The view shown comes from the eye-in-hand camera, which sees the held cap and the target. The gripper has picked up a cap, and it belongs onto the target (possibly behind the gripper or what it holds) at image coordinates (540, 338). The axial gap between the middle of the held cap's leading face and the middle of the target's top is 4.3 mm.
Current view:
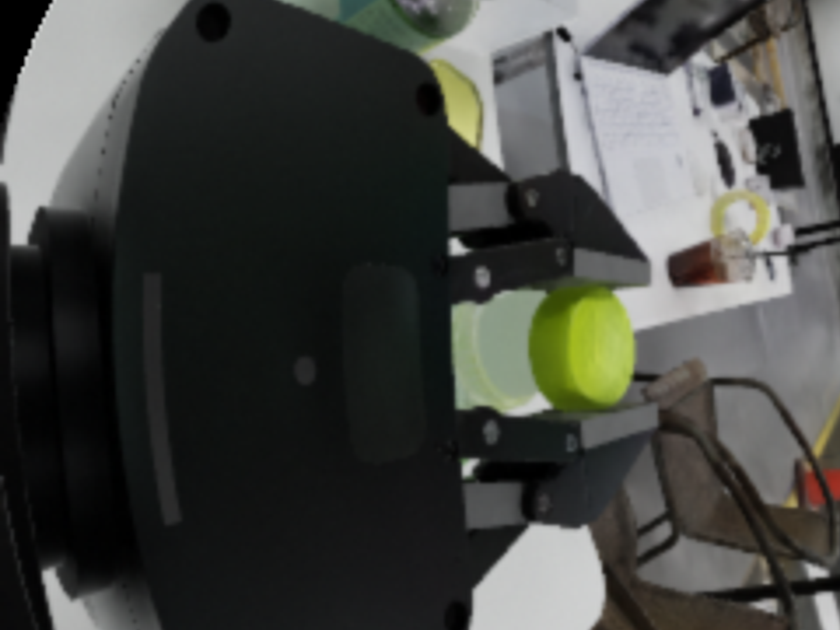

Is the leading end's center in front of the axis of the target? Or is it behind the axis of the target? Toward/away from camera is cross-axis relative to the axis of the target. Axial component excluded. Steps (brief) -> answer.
Leading end at (568, 349), target at (540, 338)
Gap along the axis ≈ 4.3 mm
Pushed straight on, it lands at (554, 353)
Its miss has a component of 9.7 px away from the viewer
Scale that way ≈ 2.13 px/mm
Offset = 9.7 / 2.13 = 4.6 mm
=> Behind

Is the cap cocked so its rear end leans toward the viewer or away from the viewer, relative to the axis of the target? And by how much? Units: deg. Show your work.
If it were straight, the cap would be seen about 59° from end-on
It's seen about 52° from end-on
Its rear end leans 59 - 52 = 7° toward the viewer, so its leading end points away from the viewer
=> Toward, 7°

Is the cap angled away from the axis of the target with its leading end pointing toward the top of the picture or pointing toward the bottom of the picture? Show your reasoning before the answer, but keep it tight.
Leading end at (568, 349)
10 mm back along its center line: (599, 346)
If it were straight, that would be at (601, 341)
The difference has a component of 4.9 px toward the bottom of the picture
At about 4.15 px/mm, that's 4.9 / 4.15 = 1.2 mm
Its rear end leans asin(1.2 / 10) = 7° that way, so its leading end points toward the top of the picture
=> Up
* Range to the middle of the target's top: 16.5 cm
